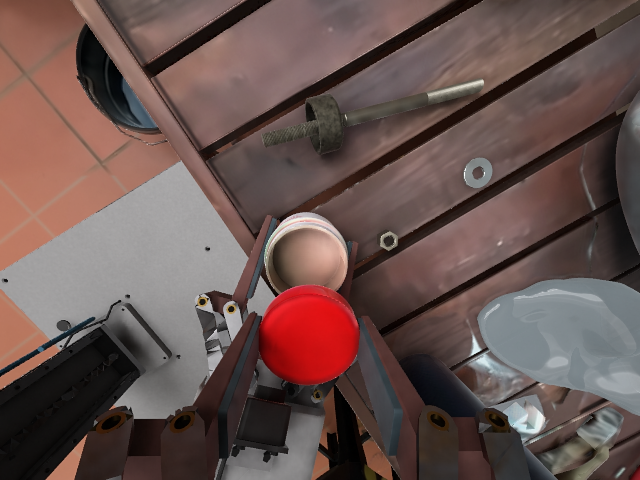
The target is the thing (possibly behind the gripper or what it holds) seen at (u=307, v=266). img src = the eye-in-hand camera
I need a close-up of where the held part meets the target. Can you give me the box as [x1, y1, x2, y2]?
[200, 210, 470, 480]
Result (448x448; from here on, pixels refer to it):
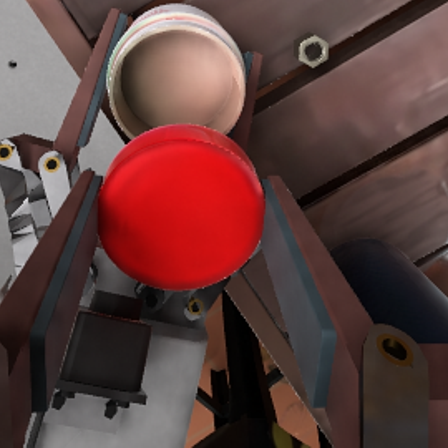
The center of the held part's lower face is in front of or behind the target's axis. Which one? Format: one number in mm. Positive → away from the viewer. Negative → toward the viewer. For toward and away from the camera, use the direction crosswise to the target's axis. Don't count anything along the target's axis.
+35
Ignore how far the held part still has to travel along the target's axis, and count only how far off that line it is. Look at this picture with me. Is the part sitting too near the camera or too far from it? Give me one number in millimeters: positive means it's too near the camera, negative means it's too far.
-35 mm
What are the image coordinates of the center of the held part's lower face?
(181, 196)
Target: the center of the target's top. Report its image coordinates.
(177, 92)
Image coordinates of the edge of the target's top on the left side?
(108, 96)
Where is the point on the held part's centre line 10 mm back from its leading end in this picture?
(181, 214)
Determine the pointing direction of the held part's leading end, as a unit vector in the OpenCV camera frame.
[-0.06, -0.21, 0.98]
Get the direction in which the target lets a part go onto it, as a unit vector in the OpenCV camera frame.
[-0.07, -0.20, 0.98]
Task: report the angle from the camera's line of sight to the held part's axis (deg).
33
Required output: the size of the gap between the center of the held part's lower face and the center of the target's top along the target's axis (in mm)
12
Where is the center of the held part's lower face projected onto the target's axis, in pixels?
(178, 104)
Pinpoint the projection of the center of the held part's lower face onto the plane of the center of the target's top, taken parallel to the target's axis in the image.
(180, 178)
